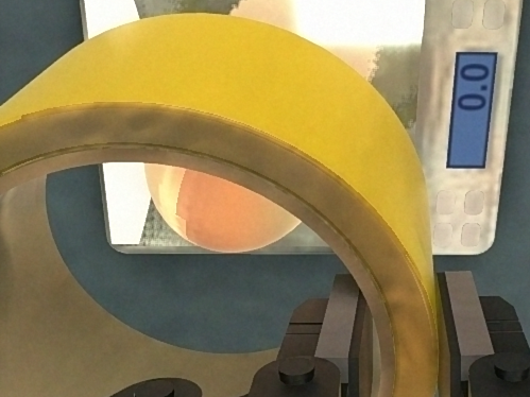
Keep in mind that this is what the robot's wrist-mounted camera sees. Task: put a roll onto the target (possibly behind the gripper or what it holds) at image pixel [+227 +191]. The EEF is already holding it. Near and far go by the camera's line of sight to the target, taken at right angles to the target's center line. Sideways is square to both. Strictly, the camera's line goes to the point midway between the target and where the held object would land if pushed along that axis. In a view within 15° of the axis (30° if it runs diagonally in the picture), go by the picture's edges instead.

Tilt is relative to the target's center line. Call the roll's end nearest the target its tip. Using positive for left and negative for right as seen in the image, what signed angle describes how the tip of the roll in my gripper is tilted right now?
-2°
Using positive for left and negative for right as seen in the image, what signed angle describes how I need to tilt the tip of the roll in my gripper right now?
2°
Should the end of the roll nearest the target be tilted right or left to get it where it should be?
left
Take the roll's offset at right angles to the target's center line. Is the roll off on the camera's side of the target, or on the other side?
the other side
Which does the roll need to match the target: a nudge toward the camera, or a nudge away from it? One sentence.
It needs a nudge toward the camera.
